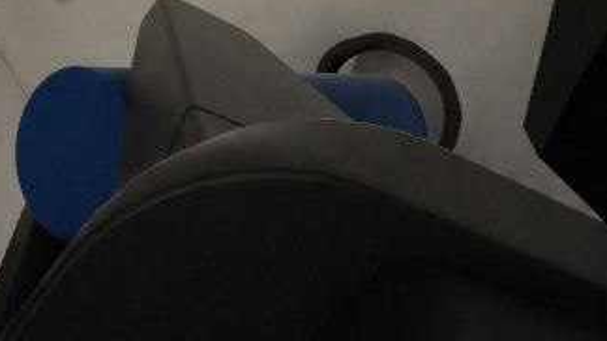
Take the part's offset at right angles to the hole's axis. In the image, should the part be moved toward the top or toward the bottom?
Bottom
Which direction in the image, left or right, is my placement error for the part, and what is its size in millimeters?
Right, 3 mm
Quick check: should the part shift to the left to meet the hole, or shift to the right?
It should shift to the left.
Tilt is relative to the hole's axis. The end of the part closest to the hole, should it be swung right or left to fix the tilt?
It should be swung left.
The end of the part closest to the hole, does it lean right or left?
It leans right.
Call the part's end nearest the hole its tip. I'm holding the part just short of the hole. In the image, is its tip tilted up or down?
Down
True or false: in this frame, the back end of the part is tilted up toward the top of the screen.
True
